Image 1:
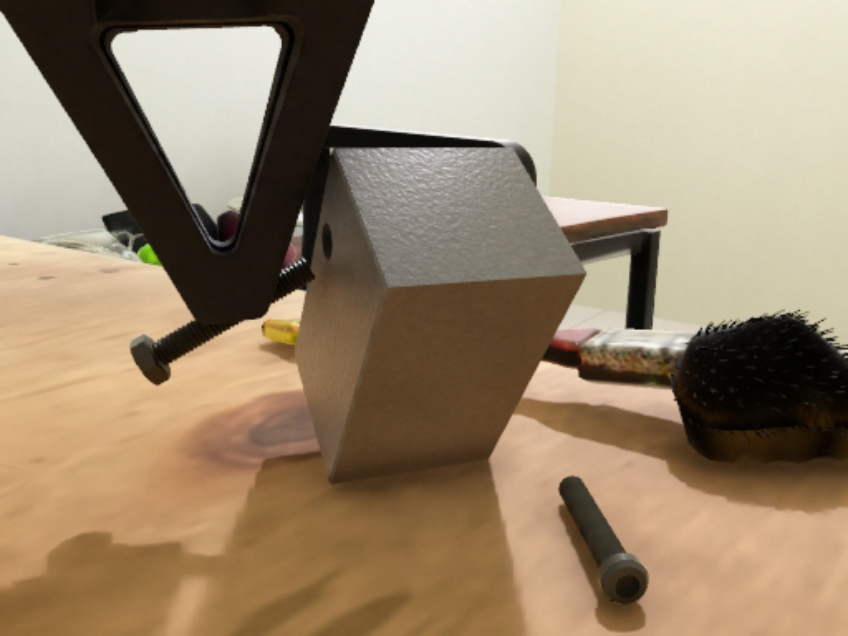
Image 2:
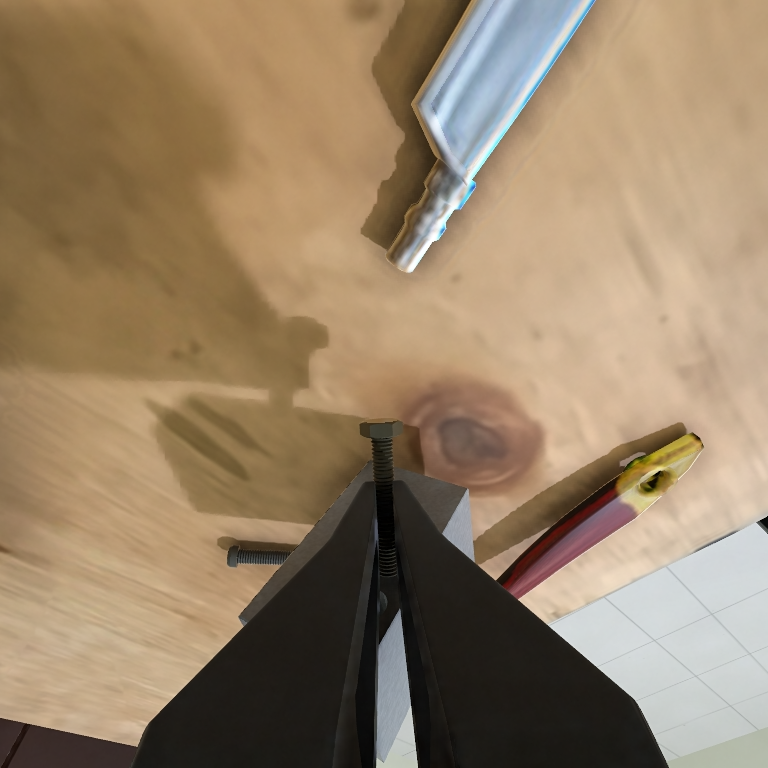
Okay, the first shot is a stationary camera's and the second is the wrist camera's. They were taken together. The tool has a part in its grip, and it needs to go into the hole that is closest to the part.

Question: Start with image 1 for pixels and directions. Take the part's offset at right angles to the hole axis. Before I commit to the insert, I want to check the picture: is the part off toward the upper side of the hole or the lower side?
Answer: It's off toward the lower side in the picture.
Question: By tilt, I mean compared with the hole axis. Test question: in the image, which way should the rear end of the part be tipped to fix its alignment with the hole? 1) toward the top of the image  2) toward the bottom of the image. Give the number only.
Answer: 1
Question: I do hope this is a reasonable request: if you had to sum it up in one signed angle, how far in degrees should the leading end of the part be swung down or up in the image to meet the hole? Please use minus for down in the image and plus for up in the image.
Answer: -27°
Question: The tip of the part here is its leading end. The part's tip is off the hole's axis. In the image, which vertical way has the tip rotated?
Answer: Up
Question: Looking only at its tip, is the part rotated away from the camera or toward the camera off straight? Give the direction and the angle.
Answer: Toward the camera, 13°
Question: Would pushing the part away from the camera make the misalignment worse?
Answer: Yes
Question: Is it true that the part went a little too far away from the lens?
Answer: Yes
